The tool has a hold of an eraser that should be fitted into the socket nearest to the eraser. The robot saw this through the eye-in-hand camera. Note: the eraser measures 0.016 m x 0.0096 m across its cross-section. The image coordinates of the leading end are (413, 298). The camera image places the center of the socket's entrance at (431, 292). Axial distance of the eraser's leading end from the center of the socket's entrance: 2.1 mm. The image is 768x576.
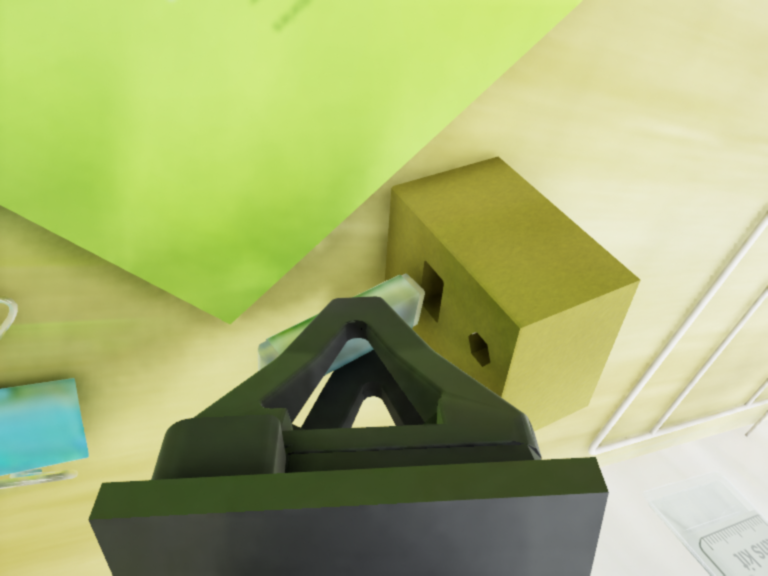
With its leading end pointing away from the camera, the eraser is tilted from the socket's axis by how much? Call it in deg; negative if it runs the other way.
7

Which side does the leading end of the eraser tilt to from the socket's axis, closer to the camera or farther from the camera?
farther

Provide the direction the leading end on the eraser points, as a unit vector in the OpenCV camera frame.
[0.79, -0.38, 0.49]

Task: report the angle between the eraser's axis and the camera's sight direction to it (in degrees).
59°

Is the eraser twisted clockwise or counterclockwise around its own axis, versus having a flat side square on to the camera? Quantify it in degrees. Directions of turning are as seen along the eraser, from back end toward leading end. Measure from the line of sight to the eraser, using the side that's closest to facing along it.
counterclockwise, 33°

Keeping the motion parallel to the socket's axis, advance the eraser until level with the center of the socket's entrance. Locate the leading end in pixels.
(419, 296)

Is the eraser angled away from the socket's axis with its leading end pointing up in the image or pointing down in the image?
up

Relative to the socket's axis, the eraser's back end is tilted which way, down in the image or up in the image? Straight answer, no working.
down

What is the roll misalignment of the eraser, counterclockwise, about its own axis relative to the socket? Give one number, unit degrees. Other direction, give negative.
-4

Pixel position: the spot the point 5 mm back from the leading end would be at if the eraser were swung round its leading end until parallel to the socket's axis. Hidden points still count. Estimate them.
(398, 303)

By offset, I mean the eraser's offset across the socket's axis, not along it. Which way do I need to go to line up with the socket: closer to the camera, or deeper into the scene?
Closer to the camera.

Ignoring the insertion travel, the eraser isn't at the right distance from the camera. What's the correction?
Bring it closer to the camera.
